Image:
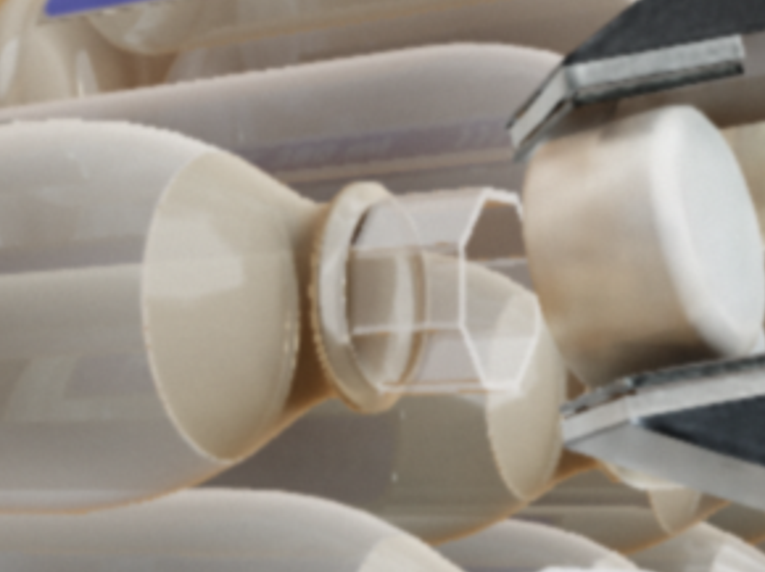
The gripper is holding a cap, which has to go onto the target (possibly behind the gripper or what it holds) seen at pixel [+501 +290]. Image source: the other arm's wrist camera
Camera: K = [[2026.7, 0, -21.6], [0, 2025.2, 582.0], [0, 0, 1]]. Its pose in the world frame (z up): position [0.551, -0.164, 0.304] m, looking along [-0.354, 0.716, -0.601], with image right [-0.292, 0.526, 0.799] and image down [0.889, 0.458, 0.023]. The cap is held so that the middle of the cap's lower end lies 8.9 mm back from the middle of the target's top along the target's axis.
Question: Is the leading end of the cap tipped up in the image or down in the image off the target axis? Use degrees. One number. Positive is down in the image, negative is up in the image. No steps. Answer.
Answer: +11
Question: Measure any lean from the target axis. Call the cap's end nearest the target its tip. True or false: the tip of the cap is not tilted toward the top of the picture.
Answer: True
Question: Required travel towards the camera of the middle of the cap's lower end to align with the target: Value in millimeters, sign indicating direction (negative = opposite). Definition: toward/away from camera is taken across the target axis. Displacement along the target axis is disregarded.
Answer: +3.3
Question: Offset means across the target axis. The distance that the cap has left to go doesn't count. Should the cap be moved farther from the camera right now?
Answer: No
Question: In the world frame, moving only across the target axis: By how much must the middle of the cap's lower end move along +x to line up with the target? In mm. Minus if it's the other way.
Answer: +3.5
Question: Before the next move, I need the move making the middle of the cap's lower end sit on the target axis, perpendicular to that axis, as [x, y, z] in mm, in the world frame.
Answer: [3.5, -1.5, 0.0]
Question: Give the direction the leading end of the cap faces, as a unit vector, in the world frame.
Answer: [0.15, 0.12, -0.98]
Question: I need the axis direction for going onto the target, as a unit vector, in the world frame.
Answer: [0.00, 0.00, -1.00]
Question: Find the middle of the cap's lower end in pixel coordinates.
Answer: [579, 269]
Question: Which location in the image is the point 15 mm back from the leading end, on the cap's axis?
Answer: [698, 236]
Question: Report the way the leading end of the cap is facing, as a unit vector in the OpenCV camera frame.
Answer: [-0.77, 0.17, 0.62]
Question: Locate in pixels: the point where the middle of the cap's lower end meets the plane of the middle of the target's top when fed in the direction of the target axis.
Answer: [510, 274]
